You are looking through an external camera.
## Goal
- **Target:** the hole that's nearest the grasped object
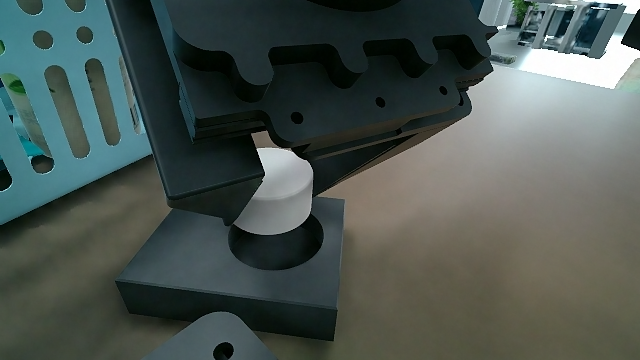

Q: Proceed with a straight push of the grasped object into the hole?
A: No. Swing the grasped object's tail end 4° farther from the camera, pivoting on its lower end. Move the grasped object 2.8 mm right and 14.2 mm closer to the camera. Then slide it straight in.
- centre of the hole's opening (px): (276, 233)
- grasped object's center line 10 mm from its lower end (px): (269, 187)
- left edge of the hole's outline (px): (227, 236)
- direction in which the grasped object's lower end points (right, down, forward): [-0.08, 0.80, 0.60]
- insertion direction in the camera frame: [-0.05, 0.84, 0.55]
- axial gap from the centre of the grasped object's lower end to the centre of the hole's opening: 5.3 mm
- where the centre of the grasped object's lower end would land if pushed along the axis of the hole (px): (269, 213)
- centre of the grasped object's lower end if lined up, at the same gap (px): (276, 224)
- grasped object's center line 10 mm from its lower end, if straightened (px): (268, 186)
